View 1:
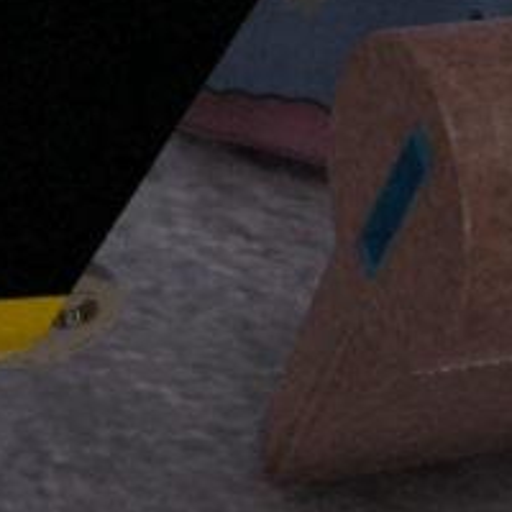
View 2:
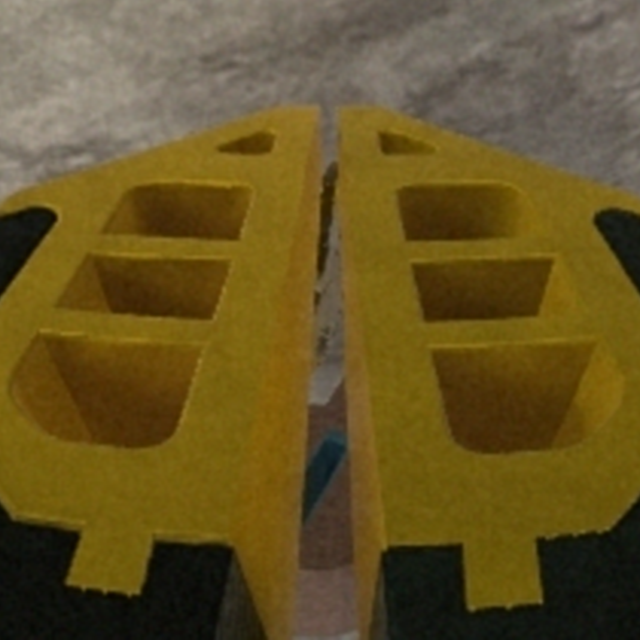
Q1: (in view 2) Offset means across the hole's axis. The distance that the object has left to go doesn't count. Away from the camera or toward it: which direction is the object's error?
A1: Away from the camera.
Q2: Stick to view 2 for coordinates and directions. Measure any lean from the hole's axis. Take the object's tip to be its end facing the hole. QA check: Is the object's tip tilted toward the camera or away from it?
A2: The tip is tilted 14° toward the camera.
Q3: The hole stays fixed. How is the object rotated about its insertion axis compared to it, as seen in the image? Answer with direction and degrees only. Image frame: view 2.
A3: counterclockwise 4 degrees
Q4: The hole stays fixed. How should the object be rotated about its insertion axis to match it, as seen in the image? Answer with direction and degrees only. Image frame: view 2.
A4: clockwise 4 degrees
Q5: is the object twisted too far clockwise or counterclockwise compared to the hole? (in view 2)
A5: counterclockwise
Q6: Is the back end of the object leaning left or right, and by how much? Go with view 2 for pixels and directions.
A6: Right, 7°
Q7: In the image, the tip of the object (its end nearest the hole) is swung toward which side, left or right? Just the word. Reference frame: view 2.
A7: left
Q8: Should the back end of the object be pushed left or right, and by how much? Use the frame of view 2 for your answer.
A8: Left, 7°
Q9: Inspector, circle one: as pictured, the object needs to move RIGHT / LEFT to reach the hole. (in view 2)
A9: Left
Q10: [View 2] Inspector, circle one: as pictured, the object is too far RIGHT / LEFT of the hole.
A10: Right
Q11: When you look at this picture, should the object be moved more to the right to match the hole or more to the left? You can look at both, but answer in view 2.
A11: left
